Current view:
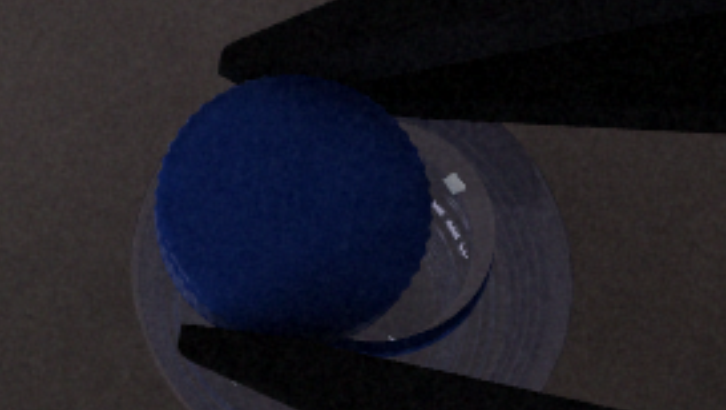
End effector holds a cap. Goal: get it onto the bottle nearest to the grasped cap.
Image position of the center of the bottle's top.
(377, 226)
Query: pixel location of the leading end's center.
(285, 219)
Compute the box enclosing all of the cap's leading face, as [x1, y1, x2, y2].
[156, 94, 420, 349]
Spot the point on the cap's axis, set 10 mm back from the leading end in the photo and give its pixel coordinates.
(289, 206)
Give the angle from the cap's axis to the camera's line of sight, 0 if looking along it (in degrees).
8.2°
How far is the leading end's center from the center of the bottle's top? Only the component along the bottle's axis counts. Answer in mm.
Can't tell exactly from nearly end-on: roughly 0 to 13 mm. A look from the side would help.
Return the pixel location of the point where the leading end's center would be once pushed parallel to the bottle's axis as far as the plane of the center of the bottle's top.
(284, 224)
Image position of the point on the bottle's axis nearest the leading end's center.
(381, 221)
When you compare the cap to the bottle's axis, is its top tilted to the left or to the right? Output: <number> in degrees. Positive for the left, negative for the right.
-0.7
